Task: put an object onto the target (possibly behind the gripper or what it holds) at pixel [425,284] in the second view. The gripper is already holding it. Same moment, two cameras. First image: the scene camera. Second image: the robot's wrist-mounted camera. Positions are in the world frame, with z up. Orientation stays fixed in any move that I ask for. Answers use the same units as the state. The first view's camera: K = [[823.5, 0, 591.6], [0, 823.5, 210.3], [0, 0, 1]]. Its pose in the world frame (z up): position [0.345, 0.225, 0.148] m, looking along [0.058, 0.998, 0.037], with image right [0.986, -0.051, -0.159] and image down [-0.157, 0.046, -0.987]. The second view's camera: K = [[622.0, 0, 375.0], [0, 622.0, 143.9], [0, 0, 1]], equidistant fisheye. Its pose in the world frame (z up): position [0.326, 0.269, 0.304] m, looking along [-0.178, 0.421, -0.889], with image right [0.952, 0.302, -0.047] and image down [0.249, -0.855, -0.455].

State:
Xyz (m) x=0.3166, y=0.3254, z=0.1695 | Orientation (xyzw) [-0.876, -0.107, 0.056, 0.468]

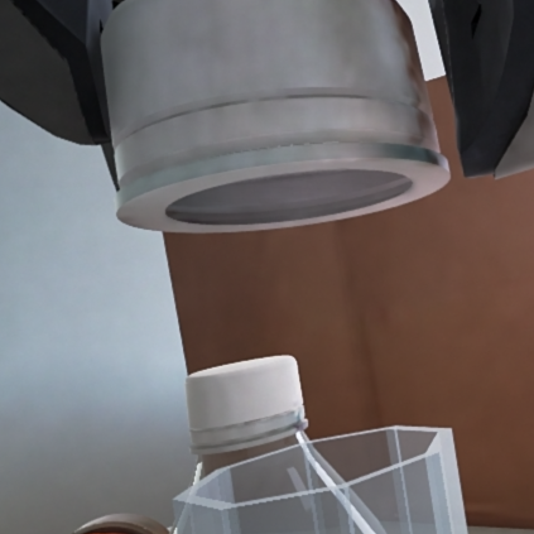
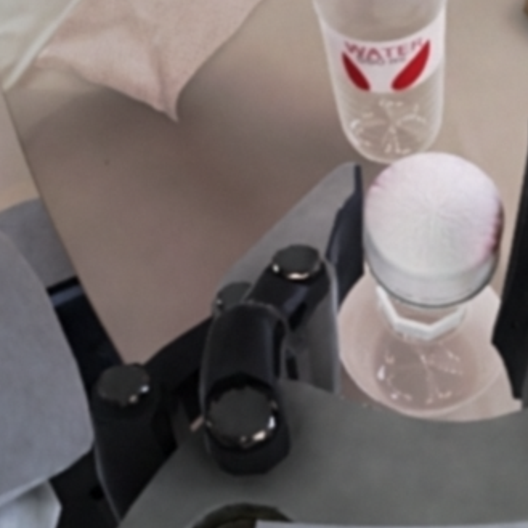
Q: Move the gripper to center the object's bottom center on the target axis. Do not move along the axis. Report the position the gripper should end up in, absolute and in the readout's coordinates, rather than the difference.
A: x=0.3164, y=0.3224, z=0.1695
